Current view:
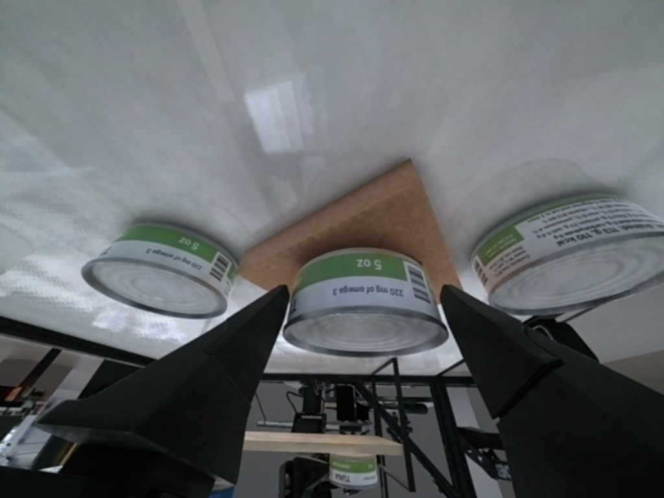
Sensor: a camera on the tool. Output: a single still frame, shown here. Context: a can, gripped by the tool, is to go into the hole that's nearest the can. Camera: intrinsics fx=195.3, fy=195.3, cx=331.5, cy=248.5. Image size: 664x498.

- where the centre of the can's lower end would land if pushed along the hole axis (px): (358, 274)
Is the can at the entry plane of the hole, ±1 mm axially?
no
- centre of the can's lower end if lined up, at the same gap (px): (367, 295)
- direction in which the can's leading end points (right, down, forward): [0.04, -0.78, 0.63]
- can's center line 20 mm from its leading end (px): (360, 315)
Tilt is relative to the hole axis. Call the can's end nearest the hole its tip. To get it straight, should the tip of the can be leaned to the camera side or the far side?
Lean it 2° to the far side.
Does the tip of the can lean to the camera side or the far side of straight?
It leans to the camera side, by 2°.
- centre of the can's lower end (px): (358, 284)
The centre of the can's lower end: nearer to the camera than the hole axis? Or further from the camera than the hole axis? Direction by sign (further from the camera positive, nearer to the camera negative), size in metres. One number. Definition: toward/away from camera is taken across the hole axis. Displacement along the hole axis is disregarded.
-0.0154
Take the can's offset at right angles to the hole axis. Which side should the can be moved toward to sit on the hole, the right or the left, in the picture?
right
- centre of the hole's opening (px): (366, 285)
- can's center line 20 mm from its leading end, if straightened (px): (360, 314)
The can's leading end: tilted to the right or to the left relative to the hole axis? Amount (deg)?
1° right
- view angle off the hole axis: 60°
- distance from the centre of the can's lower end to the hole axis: 0.0163 m
